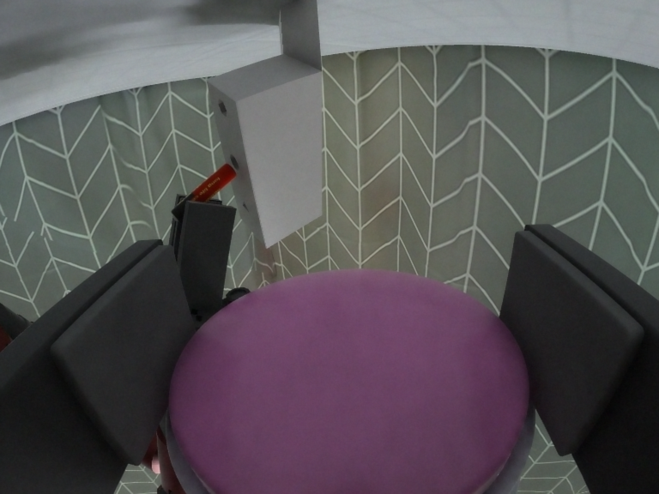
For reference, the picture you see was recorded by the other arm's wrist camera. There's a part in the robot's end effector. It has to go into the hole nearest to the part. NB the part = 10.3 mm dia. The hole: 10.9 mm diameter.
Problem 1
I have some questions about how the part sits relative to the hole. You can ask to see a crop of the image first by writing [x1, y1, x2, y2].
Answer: [160, 120, 260, 220]
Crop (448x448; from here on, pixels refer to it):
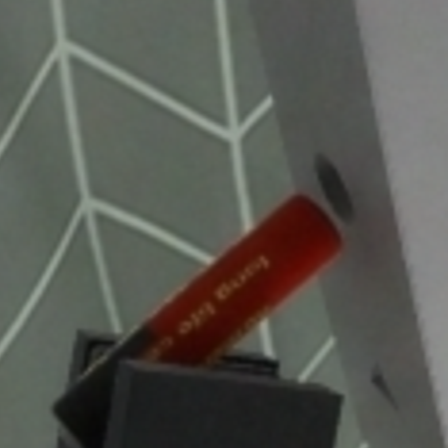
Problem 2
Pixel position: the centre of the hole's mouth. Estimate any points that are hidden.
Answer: (334, 189)
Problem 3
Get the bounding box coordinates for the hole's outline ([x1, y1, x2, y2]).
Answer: [314, 152, 354, 226]
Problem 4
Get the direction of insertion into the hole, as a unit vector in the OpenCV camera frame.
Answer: [0.77, -0.51, 0.38]
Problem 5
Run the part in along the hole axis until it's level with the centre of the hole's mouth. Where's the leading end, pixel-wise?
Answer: (341, 209)
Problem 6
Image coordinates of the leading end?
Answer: (322, 218)
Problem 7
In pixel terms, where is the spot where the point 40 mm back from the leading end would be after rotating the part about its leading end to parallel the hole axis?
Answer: (54, 362)
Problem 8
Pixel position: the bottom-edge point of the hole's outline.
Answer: (351, 226)
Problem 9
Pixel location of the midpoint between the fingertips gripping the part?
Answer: (204, 367)
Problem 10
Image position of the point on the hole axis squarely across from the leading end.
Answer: (315, 199)
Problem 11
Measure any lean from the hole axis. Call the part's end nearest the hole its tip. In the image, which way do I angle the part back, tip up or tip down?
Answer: Tip down
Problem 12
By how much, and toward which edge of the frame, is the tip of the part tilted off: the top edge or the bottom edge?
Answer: 13° toward the top edge
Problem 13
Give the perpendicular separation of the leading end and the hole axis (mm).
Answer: 3.0 mm
